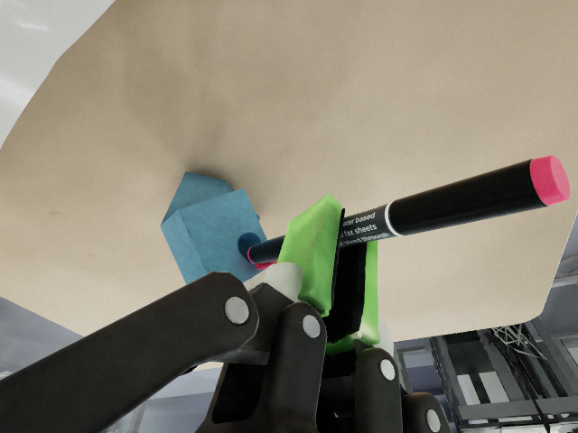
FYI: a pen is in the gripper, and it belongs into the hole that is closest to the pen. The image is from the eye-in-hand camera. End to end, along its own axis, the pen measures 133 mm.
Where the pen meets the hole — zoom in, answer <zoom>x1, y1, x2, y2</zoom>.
<zoom>210, 210, 320, 320</zoom>
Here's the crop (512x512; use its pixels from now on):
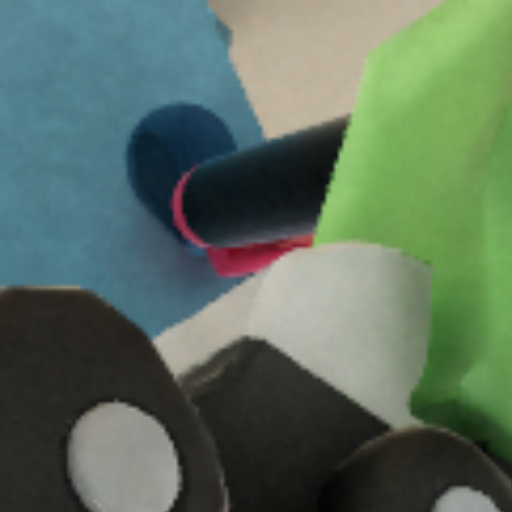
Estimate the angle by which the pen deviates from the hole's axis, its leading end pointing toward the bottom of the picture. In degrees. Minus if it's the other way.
-1
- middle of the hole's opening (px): (190, 176)
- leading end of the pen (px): (214, 218)
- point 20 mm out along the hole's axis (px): (276, 147)
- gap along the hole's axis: 2.3 mm
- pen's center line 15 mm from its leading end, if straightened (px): (280, 201)
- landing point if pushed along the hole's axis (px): (205, 221)
